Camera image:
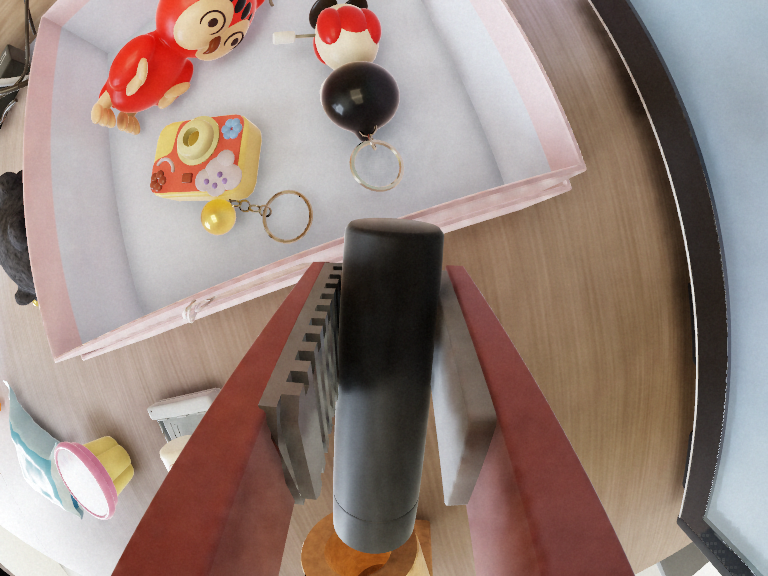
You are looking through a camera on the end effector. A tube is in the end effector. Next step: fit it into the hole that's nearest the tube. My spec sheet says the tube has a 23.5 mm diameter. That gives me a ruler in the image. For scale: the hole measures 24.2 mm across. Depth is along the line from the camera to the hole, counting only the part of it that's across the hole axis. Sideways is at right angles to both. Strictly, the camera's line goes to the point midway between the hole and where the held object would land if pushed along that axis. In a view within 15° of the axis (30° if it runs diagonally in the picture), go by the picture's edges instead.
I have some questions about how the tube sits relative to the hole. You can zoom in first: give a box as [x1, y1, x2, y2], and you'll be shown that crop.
[160, 126, 610, 576]
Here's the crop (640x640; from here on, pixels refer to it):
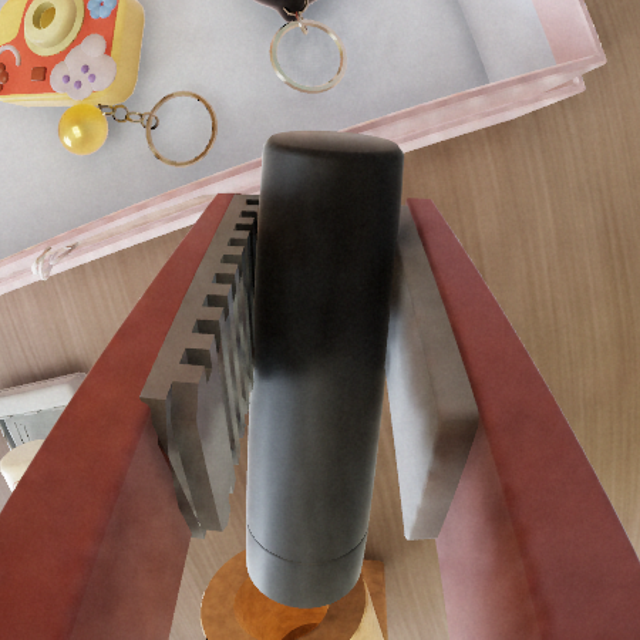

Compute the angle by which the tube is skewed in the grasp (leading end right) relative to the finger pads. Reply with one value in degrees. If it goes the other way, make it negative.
-2.2

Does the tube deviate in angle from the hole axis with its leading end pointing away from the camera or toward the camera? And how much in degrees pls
Away, 7.0 degrees

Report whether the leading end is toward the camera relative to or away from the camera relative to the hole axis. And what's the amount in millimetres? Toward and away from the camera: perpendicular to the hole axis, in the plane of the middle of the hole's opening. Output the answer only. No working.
Toward, 7.5 mm

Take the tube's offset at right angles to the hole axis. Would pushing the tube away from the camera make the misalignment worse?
No

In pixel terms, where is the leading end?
(304, 562)

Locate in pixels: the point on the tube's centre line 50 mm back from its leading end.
(318, 378)

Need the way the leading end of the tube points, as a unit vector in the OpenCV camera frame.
[-0.06, 0.94, 0.33]

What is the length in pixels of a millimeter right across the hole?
4.0

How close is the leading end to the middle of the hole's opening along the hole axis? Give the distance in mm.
22.5 mm

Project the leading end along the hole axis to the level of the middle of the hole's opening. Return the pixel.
(325, 608)

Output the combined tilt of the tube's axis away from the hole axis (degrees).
15.1 degrees
